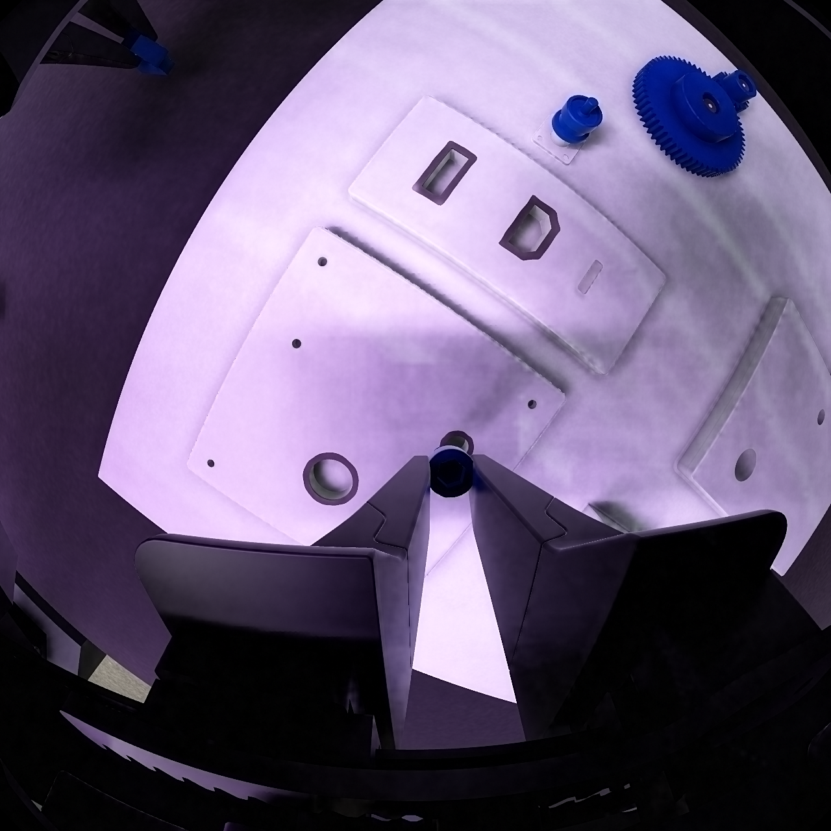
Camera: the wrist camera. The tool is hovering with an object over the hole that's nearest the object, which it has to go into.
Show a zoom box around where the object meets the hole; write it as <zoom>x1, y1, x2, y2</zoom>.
<zoom>370, 400, 500, 530</zoom>
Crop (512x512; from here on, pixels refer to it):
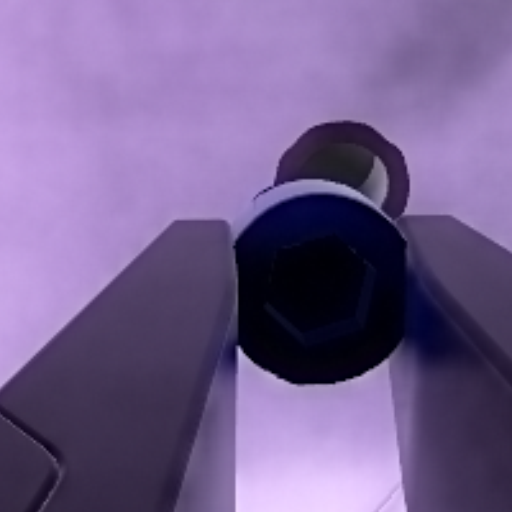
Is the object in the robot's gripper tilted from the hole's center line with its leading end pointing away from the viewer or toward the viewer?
Away
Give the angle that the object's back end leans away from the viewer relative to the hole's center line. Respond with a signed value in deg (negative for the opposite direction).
-12
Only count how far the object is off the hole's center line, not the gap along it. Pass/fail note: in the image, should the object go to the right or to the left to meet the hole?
To the right
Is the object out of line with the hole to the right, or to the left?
left
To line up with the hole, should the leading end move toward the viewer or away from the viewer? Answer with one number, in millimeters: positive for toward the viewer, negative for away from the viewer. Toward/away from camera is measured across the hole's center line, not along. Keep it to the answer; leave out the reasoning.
-3.2
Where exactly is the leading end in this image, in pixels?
(289, 230)
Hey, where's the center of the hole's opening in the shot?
(342, 188)
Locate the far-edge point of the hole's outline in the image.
(354, 230)
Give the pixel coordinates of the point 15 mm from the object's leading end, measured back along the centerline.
(304, 259)
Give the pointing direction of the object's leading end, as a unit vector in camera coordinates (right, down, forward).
[0.00, -0.03, 1.00]
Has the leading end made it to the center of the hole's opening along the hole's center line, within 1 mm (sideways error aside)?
No
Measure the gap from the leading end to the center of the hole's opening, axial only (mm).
15.3
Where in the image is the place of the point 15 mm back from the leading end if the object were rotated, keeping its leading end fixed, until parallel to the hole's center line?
(305, 301)
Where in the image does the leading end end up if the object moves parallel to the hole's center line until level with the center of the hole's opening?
(276, 173)
